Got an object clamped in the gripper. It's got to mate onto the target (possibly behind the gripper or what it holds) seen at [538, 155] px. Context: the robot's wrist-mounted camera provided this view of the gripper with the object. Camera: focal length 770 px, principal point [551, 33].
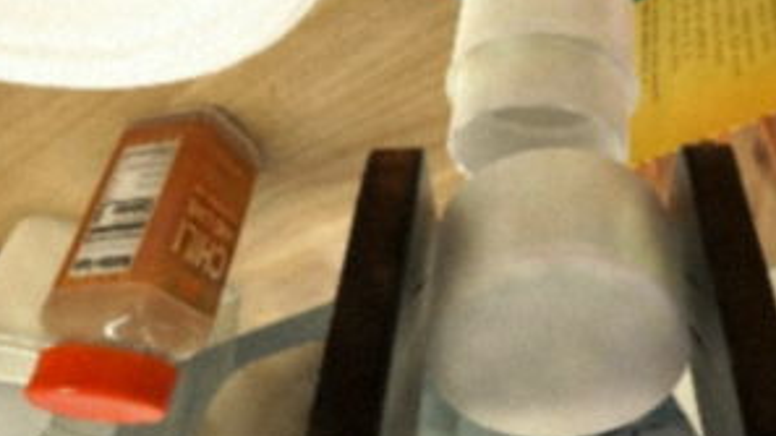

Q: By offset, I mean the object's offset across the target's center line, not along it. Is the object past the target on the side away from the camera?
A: No
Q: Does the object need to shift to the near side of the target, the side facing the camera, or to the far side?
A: far
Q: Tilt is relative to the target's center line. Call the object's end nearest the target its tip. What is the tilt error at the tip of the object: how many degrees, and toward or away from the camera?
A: 21° away from the camera
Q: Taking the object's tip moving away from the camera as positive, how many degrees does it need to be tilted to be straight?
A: -21°
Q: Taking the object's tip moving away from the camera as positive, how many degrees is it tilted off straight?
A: 21°
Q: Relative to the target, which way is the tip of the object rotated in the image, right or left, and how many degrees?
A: Left, 3 degrees
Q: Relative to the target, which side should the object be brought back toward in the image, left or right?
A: Left
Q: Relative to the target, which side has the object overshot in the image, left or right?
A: Right
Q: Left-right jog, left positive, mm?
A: 2.9 mm
